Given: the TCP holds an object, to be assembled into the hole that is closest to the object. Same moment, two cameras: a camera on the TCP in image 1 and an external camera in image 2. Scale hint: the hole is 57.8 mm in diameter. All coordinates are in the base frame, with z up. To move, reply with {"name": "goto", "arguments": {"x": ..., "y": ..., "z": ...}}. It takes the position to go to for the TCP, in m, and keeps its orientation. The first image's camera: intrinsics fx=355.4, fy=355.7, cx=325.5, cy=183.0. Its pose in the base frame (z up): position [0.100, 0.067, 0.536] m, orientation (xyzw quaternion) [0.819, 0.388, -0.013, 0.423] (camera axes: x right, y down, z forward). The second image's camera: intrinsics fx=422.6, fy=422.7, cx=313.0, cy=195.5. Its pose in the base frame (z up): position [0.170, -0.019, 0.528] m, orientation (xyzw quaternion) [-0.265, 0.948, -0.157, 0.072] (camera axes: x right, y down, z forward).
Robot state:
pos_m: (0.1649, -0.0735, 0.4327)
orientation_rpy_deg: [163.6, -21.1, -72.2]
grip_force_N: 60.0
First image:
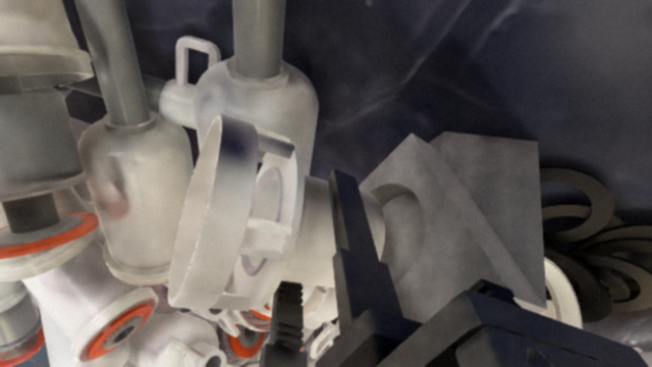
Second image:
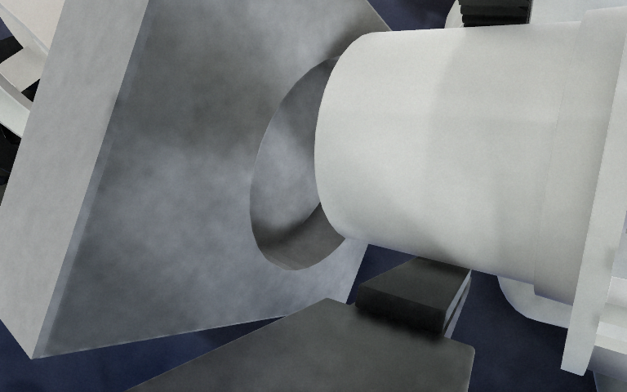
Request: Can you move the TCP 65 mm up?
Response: {"name": "goto", "arguments": {"x": 0.1649, "y": -0.0735, "z": 0.4977}}
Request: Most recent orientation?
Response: [163.6, -21.1, -72.2]
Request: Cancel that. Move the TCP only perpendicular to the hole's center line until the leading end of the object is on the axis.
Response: {"name": "goto", "arguments": {"x": 0.1642, "y": -0.0628, "z": 0.4309}}
